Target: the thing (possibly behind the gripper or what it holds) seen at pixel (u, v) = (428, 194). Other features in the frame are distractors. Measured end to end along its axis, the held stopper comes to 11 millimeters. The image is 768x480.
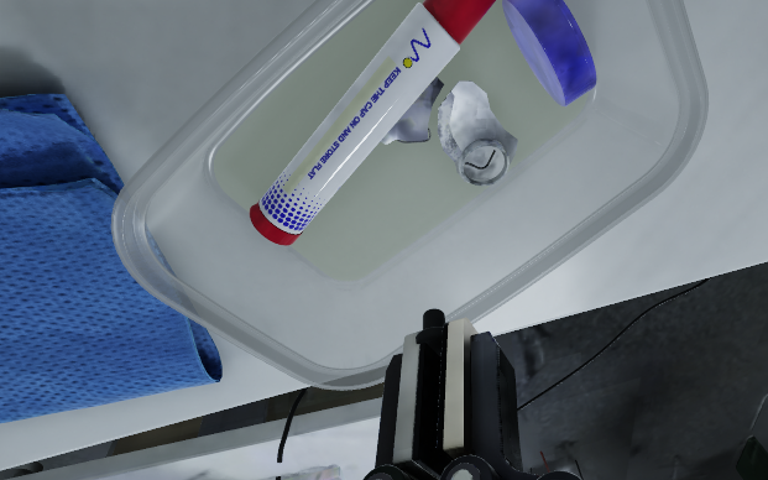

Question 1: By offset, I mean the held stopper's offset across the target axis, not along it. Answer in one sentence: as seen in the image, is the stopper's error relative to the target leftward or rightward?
Its error is leftward.
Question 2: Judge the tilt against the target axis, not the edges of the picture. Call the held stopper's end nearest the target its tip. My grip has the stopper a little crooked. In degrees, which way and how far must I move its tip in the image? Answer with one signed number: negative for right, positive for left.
10°
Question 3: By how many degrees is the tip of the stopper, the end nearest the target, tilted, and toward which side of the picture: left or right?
10° to the right
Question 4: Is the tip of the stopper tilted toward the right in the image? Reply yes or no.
yes
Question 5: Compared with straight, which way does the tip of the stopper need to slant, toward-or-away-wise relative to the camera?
Away from the camera
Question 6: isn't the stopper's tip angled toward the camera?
yes
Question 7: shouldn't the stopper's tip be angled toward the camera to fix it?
no
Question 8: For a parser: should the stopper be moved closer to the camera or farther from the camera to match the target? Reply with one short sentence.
It should be moved closer to the camera.
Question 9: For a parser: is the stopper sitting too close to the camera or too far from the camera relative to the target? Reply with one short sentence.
It is too far from the camera.
